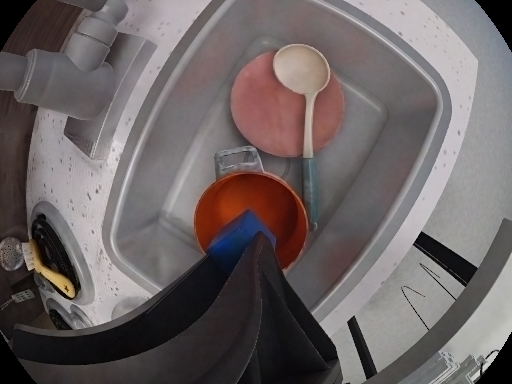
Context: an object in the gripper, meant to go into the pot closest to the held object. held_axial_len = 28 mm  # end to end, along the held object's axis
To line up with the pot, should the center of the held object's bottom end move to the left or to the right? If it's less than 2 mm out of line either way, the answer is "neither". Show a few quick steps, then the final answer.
Leading end at (247, 234), pot at (249, 230)
Gap along the axis ≈ 8.8 mm
Pushed straight in, it lands at (249, 229)
Its miss has a component of 0.5 px to the left
Scale that way ≈ 1.41 px/mm
Offset = 0.5 / 1.41 = 0.4 mm
Final answer: neither
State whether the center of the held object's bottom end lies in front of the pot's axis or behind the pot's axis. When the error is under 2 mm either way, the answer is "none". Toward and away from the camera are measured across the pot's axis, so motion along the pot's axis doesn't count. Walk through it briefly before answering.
Leading end at (247, 234), pot at (249, 230)
Gap along the axis ≈ 8.8 mm
Pushed straight in, it lands at (249, 229)
Its miss has a component of 1.4 px toward the viewer
Scale that way ≈ 1.29 px/mm
Offset = 1.4 / 1.29 = 1.1 mm
Final answer: none
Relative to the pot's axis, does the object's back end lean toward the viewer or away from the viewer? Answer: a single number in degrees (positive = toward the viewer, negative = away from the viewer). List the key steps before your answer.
If it were straight, the object would be seen about 24° from end-on
It's seen about 32° from end-on
Its back end leans 32 - 24 = 8° away from the viewer, so its leading end points toward the viewer
Final answer: -8
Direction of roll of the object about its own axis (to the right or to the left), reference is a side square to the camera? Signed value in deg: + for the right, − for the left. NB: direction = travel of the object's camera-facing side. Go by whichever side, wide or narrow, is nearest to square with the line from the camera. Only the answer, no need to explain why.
31
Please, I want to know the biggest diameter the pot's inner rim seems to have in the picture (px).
111 px
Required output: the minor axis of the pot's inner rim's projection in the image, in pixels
102 px
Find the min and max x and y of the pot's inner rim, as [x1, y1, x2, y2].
[195, 173, 306, 277]
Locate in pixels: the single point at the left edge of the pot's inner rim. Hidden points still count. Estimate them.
(196, 212)
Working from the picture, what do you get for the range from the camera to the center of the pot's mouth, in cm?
14.4 cm
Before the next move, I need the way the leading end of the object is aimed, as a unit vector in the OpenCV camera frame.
[0.15, -0.31, 0.94]
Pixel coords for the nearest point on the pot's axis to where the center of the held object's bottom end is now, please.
(247, 235)
